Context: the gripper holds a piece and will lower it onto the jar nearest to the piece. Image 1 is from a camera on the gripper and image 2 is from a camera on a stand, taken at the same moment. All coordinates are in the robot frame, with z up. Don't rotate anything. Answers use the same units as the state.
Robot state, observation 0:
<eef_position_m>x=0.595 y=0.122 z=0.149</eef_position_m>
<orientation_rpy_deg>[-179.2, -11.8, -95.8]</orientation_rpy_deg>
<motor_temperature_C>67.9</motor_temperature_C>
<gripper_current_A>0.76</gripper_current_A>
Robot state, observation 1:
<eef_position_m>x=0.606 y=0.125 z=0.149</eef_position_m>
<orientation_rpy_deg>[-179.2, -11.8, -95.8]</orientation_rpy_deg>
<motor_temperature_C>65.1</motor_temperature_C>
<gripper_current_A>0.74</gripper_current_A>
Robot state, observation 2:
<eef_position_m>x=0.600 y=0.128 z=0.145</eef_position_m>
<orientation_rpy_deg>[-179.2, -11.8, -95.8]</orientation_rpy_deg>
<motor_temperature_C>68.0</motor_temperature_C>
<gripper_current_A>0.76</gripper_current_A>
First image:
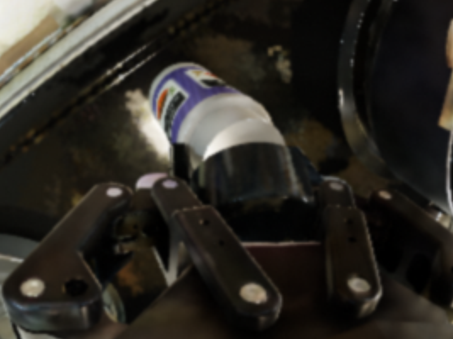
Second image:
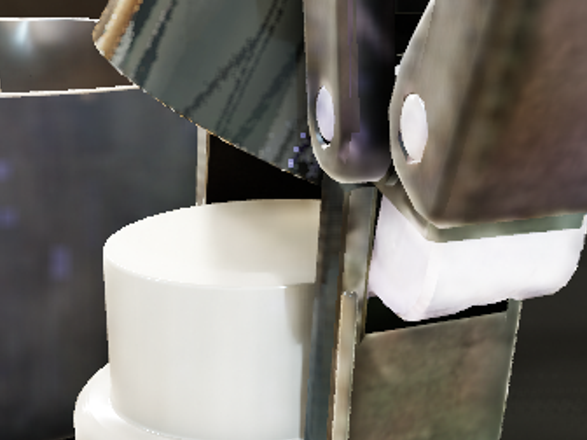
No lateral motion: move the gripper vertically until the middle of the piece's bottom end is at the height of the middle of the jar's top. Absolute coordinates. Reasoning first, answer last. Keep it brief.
Now at x=0.600 y=0.128 z=0.145
Move by x=0.000 y=0.000 z=-0.016
x: 0.600 + 0.000 = 0.600
y: 0.128 + 0.000 = 0.128
z: 0.145 - 0.016 = 0.129
=> x=0.600 y=0.128 z=0.129
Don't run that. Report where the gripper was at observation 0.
x=0.595 y=0.122 z=0.149
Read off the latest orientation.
[-179.2, -11.8, -95.8]
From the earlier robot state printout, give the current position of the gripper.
x=0.600 y=0.128 z=0.145
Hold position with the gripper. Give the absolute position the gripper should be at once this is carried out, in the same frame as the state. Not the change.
x=0.600 y=0.128 z=0.145
